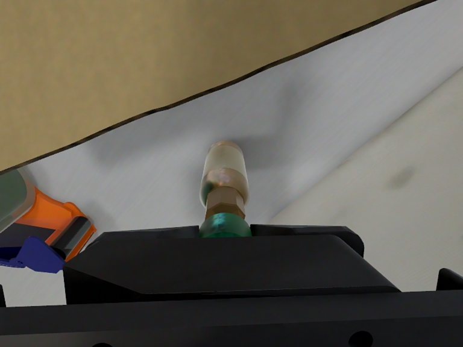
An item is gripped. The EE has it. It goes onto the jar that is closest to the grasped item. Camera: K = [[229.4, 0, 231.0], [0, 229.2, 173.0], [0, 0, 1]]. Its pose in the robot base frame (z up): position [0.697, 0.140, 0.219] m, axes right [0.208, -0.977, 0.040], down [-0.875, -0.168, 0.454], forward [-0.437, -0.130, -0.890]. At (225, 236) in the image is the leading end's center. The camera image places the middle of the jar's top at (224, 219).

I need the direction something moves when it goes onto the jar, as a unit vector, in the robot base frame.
[0.00, 0.00, -1.00]

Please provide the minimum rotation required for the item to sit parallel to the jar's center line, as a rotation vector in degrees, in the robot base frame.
[2, -10, 0]

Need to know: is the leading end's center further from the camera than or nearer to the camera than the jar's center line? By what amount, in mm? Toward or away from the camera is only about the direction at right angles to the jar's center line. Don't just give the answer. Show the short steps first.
Leading end at (225, 236), jar at (224, 219)
Gap along the axis ≈ 11.5 mm
Pushed straight on, it lands at (224, 223)
Its miss has a component of 4.4 px further from the camera
Scale that way ≈ 1.24 px/mm
Offset = 4.4 / 1.24 = 3.5 mm
Answer: further, 3.5 mm

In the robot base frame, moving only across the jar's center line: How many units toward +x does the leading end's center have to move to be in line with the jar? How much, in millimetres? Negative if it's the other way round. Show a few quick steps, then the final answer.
Move to the right ≈ 0.0 mm, along [0.21, -0.98, 0.00]
Move further from the camera ≈ -3.6 mm, along [-0.98, -0.21, 0.00]
x: 0.0 × 0.21 + -3.6 × -0.98 = 3.5 mm
Answer: +3.5

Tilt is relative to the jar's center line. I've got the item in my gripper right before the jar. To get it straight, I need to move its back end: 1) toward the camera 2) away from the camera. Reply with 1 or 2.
2

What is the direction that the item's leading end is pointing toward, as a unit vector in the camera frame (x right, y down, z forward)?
[-0.04, -0.29, 0.95]

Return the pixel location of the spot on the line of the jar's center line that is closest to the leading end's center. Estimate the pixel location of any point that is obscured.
(225, 231)
